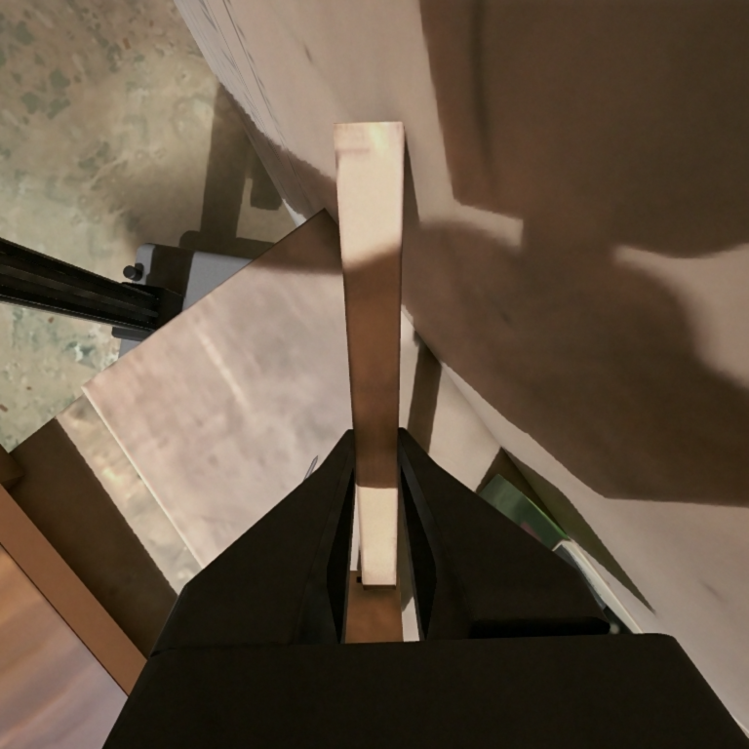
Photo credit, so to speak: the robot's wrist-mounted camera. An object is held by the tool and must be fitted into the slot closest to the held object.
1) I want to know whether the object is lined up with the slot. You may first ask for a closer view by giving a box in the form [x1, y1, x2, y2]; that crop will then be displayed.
[290, 460, 470, 640]
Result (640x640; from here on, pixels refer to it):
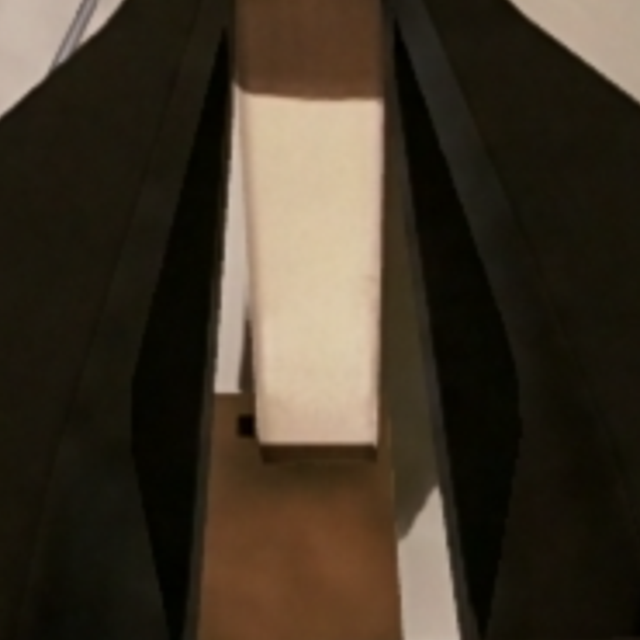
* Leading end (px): (318, 457)
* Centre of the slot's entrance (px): (296, 425)
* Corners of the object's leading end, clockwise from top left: (260, 451), (376, 450), (377, 464), (260, 465)
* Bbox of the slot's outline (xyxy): [234, 414, 357, 437]
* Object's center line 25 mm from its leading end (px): (316, 357)
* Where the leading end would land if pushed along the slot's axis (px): (319, 474)

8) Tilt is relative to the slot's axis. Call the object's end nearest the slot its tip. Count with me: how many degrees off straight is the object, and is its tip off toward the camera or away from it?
9.9 degrees, away from the camera.

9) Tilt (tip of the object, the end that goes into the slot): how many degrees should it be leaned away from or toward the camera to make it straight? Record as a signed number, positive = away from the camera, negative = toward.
-9.9°

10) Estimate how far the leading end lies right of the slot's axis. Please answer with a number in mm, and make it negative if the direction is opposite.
3.4

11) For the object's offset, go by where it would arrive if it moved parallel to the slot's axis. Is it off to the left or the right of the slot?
right

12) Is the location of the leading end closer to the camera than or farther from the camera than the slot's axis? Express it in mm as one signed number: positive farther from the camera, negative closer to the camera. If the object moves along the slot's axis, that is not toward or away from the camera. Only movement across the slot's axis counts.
-8.2

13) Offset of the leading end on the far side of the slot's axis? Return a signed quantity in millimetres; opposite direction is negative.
-8.2
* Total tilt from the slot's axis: 9.9°
